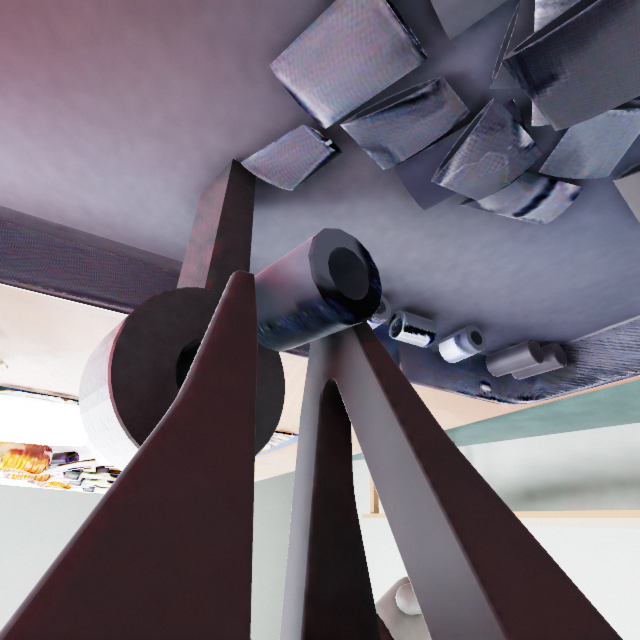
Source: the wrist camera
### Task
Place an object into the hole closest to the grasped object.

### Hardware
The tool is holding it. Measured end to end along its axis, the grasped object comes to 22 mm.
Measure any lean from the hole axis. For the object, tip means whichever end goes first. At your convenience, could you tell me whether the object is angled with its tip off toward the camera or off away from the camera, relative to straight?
Away
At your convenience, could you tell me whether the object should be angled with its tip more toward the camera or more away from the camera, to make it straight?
Toward
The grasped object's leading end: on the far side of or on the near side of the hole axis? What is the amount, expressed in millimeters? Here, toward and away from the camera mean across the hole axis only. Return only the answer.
0 mm
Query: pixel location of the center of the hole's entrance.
[211, 374]
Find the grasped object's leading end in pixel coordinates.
[273, 312]
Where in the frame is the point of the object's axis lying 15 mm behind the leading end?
[321, 286]
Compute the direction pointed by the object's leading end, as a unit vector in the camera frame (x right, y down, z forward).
[-0.64, 0.29, 0.72]
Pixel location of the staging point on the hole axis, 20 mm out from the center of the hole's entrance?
[257, 353]
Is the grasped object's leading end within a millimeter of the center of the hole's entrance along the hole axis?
No
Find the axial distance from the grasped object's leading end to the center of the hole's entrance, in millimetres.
31
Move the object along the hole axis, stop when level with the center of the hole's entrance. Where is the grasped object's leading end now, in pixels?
[199, 353]
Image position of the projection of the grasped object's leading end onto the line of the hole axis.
[288, 339]
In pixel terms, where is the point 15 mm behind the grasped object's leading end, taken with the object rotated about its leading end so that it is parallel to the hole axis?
[325, 284]
